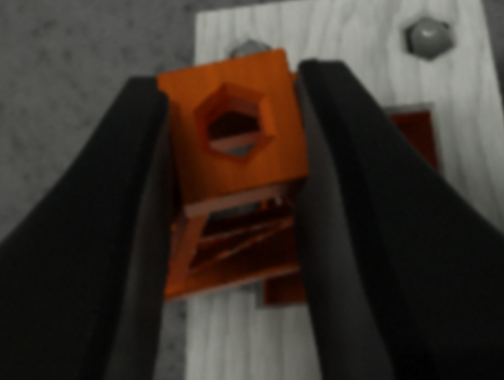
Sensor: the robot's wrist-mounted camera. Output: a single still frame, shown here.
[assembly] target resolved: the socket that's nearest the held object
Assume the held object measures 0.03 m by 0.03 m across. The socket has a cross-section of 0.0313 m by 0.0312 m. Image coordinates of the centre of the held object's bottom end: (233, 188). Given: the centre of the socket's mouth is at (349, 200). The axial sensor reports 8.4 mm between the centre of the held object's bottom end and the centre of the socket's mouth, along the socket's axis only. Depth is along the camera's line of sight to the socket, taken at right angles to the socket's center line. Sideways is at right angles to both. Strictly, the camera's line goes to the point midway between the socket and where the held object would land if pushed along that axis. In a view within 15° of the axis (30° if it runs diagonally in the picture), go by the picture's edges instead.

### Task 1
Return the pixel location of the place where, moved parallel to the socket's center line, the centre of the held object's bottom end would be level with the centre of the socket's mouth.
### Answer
(244, 207)
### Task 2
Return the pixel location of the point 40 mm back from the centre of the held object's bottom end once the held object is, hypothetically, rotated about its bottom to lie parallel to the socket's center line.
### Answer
(161, 74)
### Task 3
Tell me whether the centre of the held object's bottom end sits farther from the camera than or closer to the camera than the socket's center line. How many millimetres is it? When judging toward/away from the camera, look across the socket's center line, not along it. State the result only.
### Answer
farther, 8 mm
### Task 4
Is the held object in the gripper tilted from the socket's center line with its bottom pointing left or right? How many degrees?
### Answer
left, 8.2 deg
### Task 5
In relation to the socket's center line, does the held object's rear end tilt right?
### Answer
yes
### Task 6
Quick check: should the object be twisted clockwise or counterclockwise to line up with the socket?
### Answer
clockwise
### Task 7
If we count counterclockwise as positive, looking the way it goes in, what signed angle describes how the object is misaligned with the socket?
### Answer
11.1°
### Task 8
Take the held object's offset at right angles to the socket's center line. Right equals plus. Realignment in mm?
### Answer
16 mm
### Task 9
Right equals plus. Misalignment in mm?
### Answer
-16 mm
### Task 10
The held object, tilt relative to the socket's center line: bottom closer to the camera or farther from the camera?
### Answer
farther
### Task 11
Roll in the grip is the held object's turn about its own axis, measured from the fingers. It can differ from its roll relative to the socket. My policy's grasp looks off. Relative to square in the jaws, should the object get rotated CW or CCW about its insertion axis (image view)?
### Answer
CW
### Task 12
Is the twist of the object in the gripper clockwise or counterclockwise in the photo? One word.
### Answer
counterclockwise
